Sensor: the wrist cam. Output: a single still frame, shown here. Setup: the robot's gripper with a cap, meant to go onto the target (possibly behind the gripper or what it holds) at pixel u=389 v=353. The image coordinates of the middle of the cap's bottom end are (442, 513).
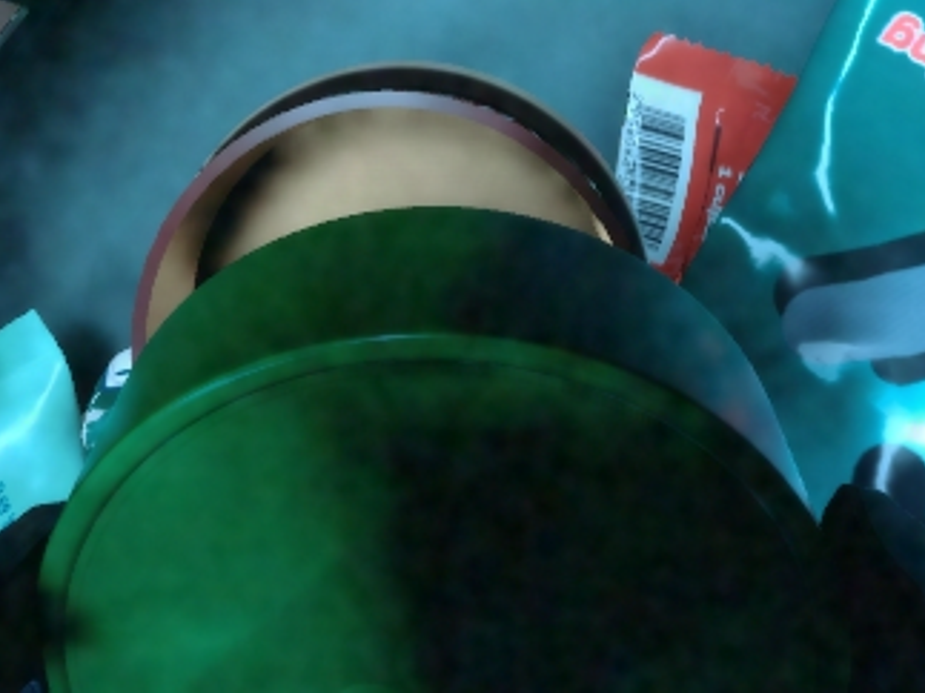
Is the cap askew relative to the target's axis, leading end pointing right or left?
Left
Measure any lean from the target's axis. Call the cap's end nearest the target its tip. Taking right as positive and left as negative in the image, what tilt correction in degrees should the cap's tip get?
3.7°
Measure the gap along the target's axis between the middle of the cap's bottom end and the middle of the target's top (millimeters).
14.1 mm
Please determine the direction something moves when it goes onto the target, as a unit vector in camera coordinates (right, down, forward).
[0.05, -0.06, 1.00]
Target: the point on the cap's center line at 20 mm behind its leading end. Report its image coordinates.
(436, 682)
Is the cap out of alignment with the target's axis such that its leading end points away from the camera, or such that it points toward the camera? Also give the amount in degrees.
Toward, 17.6 degrees
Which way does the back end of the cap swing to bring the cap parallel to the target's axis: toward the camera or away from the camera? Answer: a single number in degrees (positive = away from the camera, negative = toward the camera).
-17.6
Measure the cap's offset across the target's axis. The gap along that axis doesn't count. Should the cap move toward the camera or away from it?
toward
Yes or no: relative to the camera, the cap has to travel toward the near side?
Yes
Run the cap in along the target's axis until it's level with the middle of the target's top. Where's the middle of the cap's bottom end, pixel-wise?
(446, 462)
